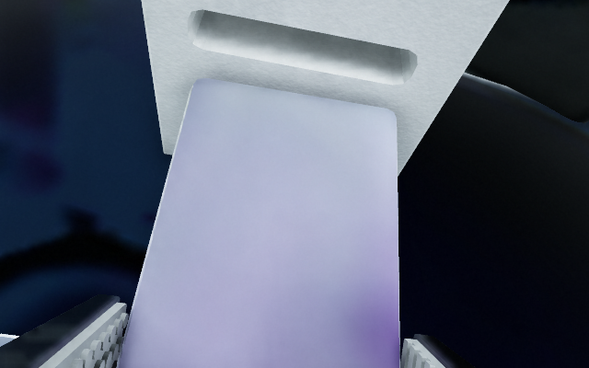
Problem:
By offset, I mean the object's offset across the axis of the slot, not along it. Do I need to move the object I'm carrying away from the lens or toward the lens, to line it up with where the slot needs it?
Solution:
I need to move it toward the lens.
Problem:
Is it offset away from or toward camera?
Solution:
Away
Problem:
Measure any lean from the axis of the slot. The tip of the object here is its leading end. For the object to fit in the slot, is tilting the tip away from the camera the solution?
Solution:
Yes
